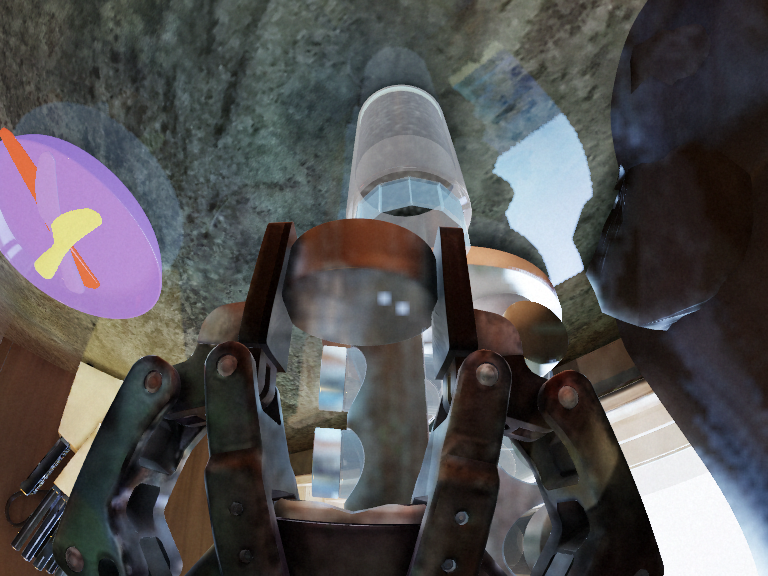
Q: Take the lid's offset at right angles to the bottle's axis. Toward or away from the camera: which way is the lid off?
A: Toward the camera
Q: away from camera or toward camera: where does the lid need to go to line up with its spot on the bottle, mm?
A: away from camera, 1.6 mm
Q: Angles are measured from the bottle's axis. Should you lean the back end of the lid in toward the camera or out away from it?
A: toward
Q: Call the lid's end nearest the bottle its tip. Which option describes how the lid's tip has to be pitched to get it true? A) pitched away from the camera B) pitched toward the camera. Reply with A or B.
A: A
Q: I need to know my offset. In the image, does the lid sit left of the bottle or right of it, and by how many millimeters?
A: Left of it, 14.8 mm
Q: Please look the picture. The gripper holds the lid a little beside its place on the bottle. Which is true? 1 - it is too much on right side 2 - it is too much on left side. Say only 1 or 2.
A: 2
